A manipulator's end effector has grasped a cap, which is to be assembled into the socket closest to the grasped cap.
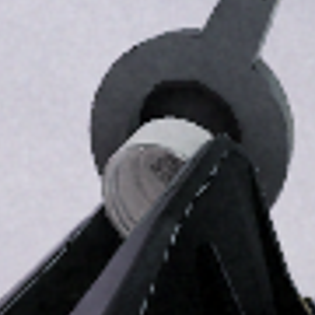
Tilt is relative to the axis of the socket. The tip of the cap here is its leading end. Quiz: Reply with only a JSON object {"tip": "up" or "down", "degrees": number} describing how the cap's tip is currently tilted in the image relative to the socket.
{"tip": "up", "degrees": 12}

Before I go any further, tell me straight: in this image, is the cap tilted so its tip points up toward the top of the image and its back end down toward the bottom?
Yes

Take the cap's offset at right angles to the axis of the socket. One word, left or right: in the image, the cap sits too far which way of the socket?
right

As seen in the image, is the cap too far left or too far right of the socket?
Too far right

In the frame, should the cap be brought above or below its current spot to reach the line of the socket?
Above

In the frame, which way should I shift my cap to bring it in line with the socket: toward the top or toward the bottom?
top
